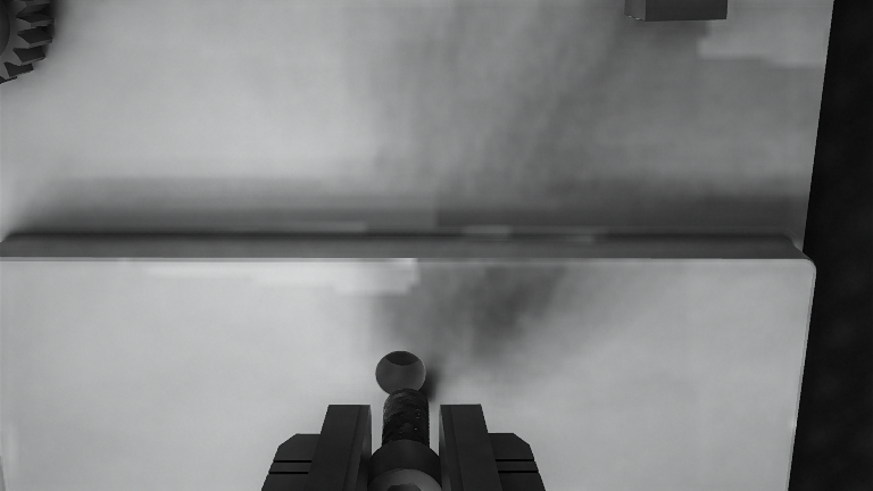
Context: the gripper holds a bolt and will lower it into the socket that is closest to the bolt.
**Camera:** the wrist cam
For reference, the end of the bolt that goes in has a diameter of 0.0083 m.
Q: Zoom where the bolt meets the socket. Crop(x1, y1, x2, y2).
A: crop(300, 281, 510, 491)
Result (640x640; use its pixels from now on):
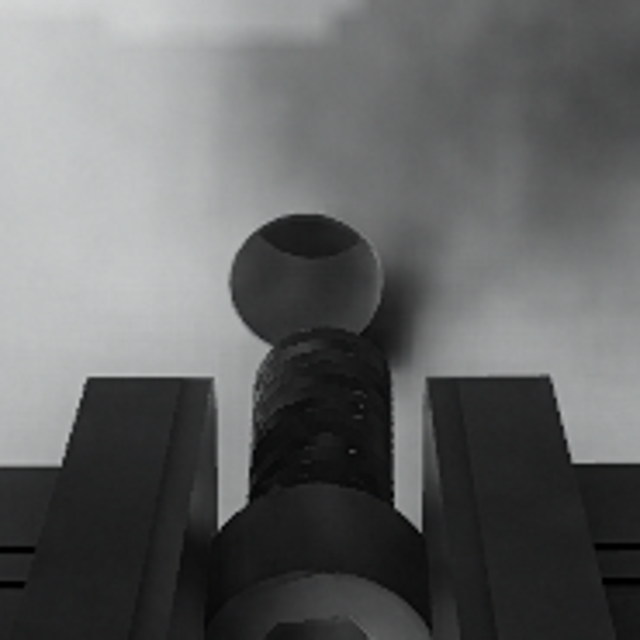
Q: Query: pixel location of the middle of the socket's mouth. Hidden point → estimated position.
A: [306, 284]
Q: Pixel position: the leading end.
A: [323, 382]
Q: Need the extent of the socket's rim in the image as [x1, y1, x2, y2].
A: [232, 215, 380, 351]
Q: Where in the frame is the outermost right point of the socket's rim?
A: [380, 289]
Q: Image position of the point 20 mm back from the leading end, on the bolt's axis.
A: [318, 579]
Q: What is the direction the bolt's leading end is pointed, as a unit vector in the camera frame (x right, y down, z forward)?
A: [-0.02, -0.37, 0.93]
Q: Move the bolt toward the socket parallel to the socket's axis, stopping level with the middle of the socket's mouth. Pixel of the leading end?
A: [324, 368]
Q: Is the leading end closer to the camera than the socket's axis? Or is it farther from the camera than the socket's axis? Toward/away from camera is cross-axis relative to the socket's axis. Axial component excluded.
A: Farther
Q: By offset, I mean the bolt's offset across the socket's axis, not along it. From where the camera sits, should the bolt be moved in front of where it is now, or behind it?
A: in front
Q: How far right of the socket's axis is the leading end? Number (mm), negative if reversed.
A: 1.4
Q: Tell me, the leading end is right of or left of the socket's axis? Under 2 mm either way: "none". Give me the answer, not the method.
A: none
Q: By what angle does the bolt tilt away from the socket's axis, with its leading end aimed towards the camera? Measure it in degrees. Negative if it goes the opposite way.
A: 4
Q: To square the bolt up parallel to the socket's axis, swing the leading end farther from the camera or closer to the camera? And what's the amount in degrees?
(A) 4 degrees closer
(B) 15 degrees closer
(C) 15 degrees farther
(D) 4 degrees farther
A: D
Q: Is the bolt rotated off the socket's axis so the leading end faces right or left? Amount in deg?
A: Left, 1 degree
